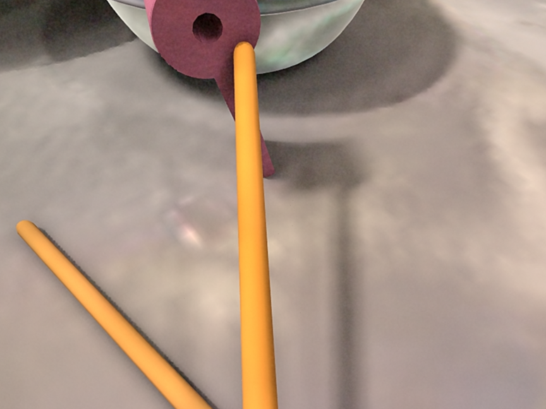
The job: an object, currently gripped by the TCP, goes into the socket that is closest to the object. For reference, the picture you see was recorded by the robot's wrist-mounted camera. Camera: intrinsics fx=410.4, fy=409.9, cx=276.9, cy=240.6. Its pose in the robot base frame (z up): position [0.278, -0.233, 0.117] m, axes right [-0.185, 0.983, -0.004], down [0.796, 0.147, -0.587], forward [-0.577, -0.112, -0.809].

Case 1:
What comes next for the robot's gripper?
Swing the object's rear end 15° right and 9° toward the camera, pivoting on its leading end. Shift the object 7.7 mm left and 9.4 mm toward the camera. Then guide it straight in.

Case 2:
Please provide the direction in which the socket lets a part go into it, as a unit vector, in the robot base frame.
[-0.89, -0.45, 0.00]

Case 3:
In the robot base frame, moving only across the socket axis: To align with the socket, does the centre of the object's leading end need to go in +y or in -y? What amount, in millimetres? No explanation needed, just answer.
-y, 9.0 mm

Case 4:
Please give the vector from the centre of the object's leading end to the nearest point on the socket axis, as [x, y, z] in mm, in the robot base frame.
[4.6, -9.0, 6.8]

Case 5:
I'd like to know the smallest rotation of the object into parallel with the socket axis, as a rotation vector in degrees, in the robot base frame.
[6, -11, 12]
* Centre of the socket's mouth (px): [207, 28]
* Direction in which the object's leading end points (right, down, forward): [-0.07, -0.92, 0.40]
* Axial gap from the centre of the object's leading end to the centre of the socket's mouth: 1.7 mm
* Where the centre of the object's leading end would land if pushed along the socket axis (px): [242, 45]
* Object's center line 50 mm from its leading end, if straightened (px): [292, 154]
